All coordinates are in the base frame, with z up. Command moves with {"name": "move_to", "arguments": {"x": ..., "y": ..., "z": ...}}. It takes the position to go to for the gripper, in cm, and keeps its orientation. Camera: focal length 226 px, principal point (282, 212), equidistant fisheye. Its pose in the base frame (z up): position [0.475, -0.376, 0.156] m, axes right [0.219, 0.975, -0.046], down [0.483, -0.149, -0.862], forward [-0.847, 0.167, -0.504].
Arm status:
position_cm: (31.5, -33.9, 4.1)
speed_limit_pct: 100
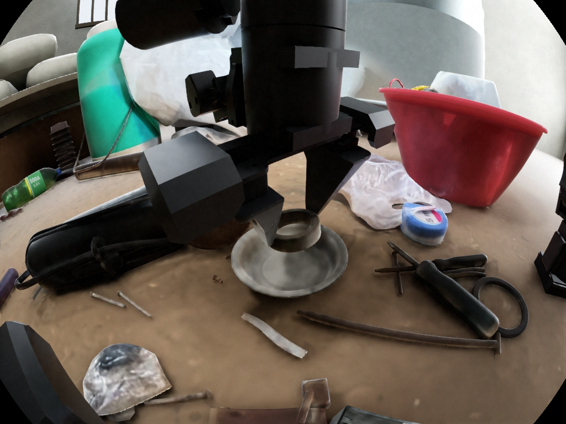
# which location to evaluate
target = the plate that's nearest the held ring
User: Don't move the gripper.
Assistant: {"name": "move_to", "arguments": {"x": 31.5, "y": -33.9, "z": 4.1}}
